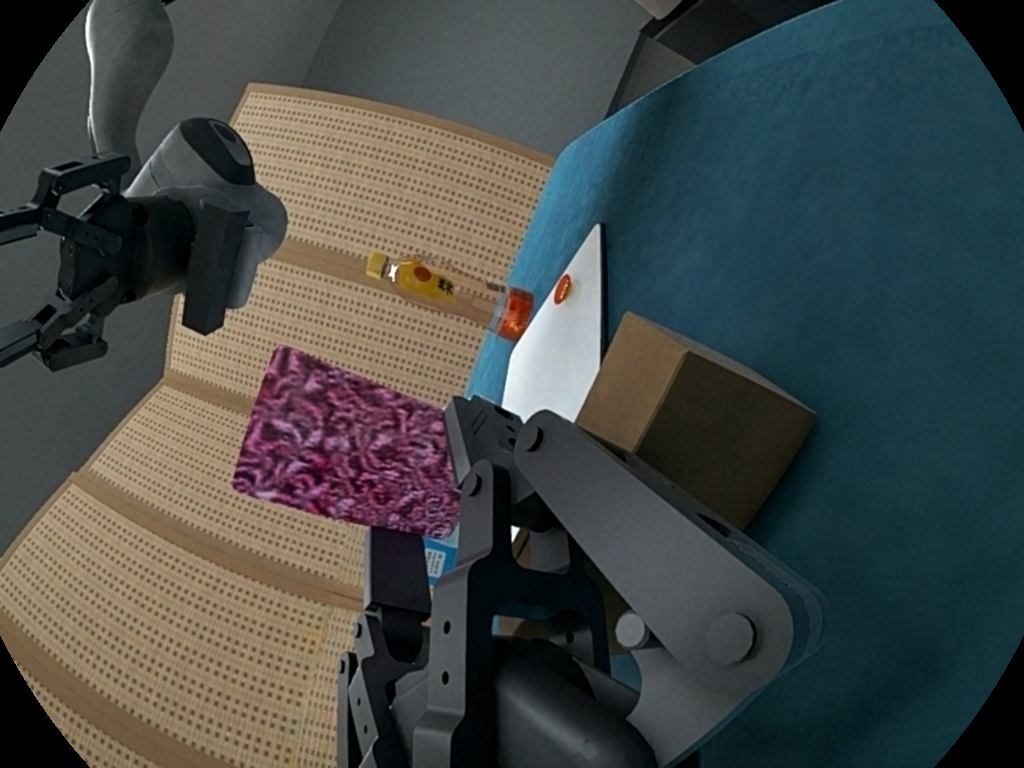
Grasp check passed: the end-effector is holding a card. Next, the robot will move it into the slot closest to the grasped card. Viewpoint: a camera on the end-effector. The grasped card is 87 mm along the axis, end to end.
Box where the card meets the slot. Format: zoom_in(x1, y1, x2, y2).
zoom_in(160, 208, 720, 768)
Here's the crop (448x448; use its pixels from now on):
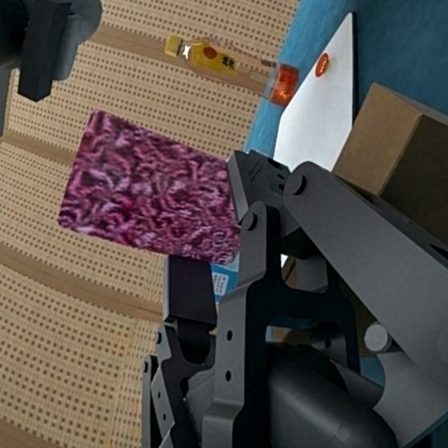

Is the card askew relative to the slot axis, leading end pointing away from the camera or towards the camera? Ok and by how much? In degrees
23° away

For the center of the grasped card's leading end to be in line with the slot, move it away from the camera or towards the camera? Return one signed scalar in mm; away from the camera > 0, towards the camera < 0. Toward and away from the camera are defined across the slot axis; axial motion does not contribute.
-27.9

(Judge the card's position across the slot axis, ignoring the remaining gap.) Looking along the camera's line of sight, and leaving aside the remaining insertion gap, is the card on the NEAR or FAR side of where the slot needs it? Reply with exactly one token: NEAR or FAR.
FAR

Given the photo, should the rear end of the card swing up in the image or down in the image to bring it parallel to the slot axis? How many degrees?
1° up

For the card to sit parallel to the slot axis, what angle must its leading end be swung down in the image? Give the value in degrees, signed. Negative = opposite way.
1

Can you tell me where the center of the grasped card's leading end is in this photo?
(257, 228)

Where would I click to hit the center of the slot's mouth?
(305, 243)

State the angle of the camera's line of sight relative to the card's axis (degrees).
54

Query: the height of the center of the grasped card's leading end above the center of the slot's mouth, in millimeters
14.0

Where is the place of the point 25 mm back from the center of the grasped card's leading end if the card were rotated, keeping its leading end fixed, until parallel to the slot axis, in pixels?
(206, 214)

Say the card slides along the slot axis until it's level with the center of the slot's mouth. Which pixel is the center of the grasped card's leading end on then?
(285, 234)
